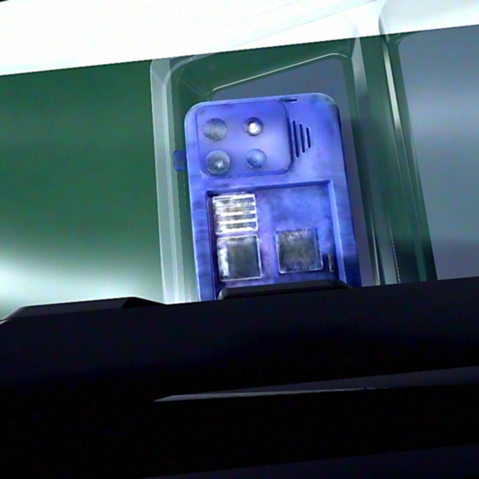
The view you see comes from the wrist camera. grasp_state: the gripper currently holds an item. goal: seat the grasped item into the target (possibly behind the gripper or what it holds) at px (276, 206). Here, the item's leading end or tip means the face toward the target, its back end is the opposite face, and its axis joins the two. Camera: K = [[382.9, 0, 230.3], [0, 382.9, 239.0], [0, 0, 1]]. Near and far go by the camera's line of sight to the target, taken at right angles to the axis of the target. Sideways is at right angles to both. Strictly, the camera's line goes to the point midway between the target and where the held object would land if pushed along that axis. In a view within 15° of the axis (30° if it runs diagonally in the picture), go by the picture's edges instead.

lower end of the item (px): (267, 282)
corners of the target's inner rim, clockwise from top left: (175, 61), (354, 1), (418, 410), (200, 407)
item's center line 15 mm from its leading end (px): (272, 281)
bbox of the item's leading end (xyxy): [177, 109, 367, 475]
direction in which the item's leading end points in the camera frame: [0.00, 0.13, 0.99]
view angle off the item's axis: 6 deg
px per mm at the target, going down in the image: 2.4
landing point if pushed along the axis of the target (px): (278, 283)
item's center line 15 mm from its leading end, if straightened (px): (255, 281)
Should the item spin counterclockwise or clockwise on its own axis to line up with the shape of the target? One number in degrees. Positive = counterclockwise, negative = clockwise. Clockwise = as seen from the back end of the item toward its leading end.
0
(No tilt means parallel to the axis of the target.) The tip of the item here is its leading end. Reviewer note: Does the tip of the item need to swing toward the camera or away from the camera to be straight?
The tip needs to swing 19° toward the camera.
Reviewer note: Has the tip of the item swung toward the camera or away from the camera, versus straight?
The tip has swung 19° away from the camera.
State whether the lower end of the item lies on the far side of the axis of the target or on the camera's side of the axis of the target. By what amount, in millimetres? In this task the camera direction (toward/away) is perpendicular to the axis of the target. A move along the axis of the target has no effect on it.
camera's side, 13.9 mm
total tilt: 21 deg
